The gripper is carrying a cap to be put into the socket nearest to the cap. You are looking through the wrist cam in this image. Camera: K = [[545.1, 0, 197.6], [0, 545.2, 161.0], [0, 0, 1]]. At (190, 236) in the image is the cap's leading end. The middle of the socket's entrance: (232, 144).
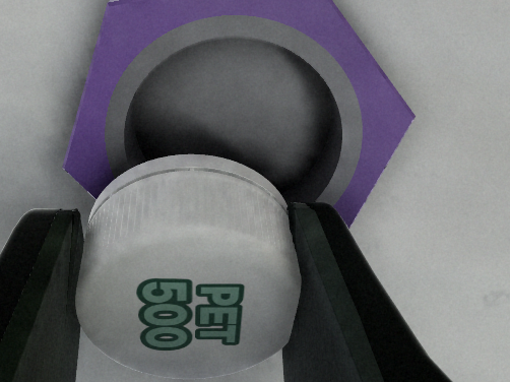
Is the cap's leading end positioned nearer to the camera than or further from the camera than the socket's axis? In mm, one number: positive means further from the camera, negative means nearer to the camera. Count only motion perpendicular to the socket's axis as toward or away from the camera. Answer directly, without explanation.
+13.6
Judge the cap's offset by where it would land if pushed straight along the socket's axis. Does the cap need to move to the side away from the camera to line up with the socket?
No
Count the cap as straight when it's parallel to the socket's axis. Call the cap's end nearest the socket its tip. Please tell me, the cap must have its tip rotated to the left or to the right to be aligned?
To the right.
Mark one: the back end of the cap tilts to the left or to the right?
right
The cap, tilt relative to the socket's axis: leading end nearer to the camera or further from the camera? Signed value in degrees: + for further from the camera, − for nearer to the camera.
-9.1
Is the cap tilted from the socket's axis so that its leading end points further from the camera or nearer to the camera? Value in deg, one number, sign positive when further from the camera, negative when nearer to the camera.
-9.1
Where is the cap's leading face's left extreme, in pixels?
(88, 236)
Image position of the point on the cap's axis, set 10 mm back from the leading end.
(191, 288)
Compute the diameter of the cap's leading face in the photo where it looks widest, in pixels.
204 px
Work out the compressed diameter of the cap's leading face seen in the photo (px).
149 px
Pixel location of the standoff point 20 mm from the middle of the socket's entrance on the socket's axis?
(233, 220)
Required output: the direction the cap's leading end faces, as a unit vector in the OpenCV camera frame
[-0.02, -0.59, 0.81]
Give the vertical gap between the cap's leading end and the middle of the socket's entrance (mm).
3.8 mm
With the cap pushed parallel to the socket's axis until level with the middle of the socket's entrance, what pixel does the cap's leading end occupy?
(191, 222)
